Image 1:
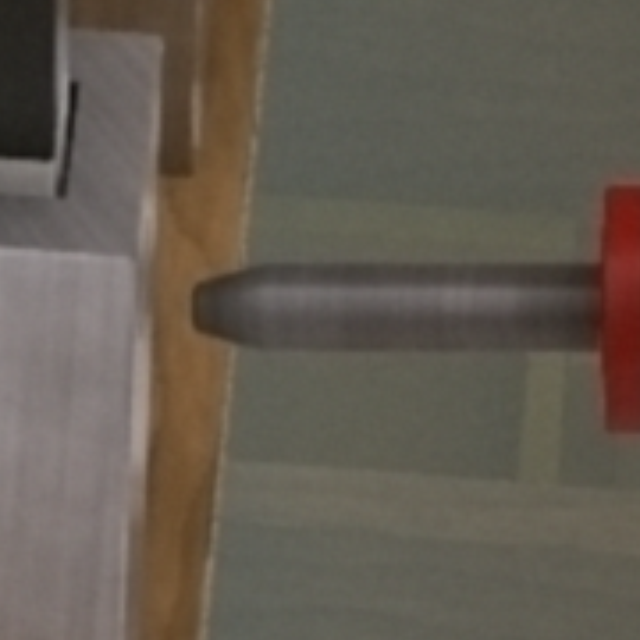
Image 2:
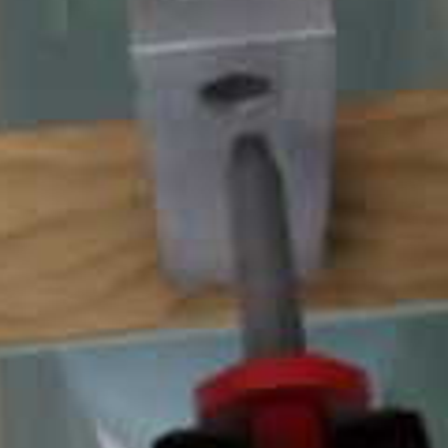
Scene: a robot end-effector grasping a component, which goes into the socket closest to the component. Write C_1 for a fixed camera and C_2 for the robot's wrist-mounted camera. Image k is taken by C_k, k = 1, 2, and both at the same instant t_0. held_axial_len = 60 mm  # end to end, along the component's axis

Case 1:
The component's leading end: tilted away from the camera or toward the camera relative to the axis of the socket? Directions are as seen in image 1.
away
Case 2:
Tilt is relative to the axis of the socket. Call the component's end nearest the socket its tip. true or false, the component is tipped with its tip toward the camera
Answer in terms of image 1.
false
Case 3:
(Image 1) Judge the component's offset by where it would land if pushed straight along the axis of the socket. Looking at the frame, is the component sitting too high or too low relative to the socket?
Too low
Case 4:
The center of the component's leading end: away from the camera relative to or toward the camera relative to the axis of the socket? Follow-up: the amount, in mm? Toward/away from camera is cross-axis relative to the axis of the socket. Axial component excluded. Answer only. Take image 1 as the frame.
3.6 mm away
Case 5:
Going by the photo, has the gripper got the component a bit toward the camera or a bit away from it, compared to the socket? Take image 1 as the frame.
A bit away from the camera, 3.6 mm.
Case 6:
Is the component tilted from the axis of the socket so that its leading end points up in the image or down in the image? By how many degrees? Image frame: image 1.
4° down
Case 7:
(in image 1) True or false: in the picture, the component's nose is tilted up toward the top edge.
False
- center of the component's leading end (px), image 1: (193, 307)
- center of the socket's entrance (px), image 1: (143, 271)
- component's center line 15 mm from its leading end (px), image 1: (422, 307)
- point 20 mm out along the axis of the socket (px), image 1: (452, 295)
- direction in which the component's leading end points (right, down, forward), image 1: [-0.99, 0.00, 0.17]
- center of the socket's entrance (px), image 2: (236, 93)
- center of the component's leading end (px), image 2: (248, 138)
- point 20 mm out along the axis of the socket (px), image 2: (258, 284)
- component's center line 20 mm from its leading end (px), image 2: (270, 321)
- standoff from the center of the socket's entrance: 3.3 mm
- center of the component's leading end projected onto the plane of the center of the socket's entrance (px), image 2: (244, 109)
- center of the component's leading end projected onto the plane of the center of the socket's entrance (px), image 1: (143, 303)
